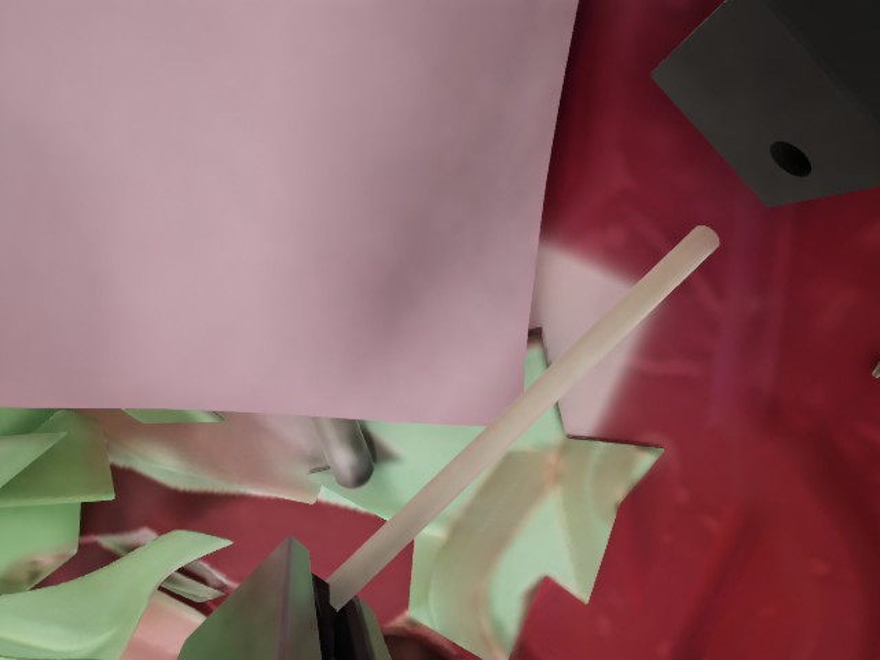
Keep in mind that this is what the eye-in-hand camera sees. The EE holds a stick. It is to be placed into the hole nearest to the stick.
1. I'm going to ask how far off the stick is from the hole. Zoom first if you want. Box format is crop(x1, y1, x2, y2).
crop(520, 140, 830, 450)
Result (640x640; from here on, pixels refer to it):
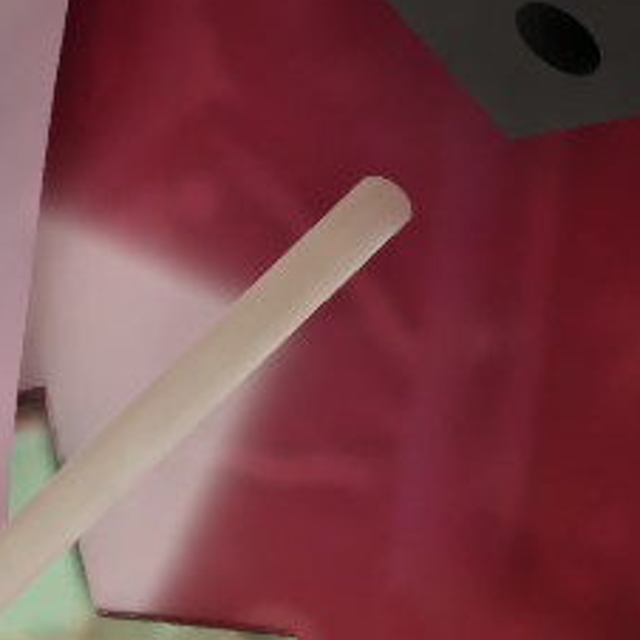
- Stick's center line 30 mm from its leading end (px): (83, 490)
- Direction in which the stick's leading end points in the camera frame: [0.73, -0.68, 0.05]
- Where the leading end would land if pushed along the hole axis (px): (555, 41)
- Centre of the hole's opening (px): (557, 39)
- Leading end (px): (390, 195)
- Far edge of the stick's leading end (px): (379, 205)

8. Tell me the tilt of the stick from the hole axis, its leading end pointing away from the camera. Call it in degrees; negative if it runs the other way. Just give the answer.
7

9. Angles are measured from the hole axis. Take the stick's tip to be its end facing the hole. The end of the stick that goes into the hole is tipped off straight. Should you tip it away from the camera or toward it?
toward
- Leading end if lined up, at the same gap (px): (391, 194)
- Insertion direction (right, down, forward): [0.72, -0.69, -0.08]
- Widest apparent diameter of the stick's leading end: 61 px
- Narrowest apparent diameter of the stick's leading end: 29 px
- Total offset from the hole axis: 0.3 mm
